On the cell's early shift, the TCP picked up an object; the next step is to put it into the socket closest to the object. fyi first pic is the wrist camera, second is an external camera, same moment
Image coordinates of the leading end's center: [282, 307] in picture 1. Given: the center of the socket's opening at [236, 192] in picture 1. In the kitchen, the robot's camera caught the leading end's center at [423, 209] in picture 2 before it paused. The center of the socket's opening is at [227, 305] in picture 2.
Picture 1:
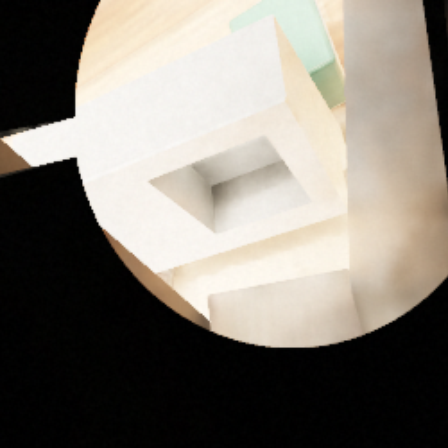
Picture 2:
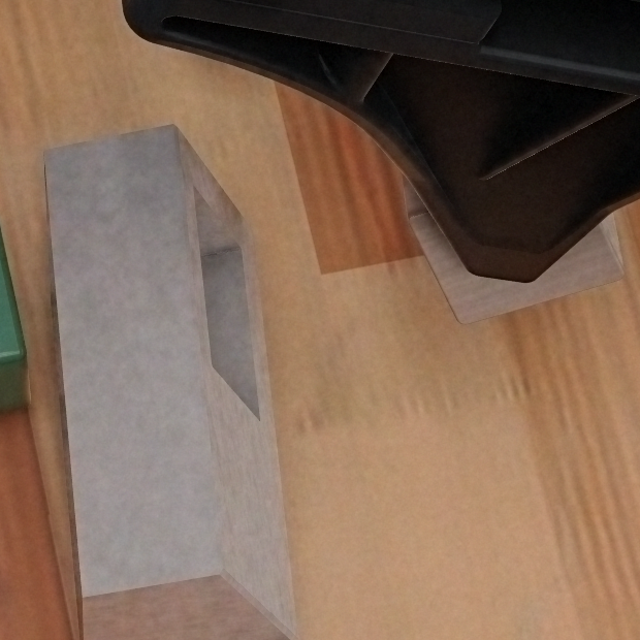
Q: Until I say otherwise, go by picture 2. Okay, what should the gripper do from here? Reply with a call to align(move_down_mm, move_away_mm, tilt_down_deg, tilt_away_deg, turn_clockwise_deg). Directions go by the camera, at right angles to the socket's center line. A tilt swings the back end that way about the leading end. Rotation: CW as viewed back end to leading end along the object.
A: align(9.7, -1.3, 6, 1, -21)
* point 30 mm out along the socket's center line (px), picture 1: [248, 296]
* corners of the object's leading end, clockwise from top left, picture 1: [205, 292], [348, 265], [340, 319], [230, 340]
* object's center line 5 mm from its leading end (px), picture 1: [286, 327]
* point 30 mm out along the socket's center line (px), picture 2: [398, 273]
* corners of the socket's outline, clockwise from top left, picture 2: [192, 183], [241, 248], [260, 422], [211, 366]
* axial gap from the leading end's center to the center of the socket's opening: 36.0 mm
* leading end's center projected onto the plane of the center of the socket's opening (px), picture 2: [218, 248]
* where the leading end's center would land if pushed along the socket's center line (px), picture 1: [264, 176]
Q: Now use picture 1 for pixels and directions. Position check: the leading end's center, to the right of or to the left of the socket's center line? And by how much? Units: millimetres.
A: right, 7.8 mm
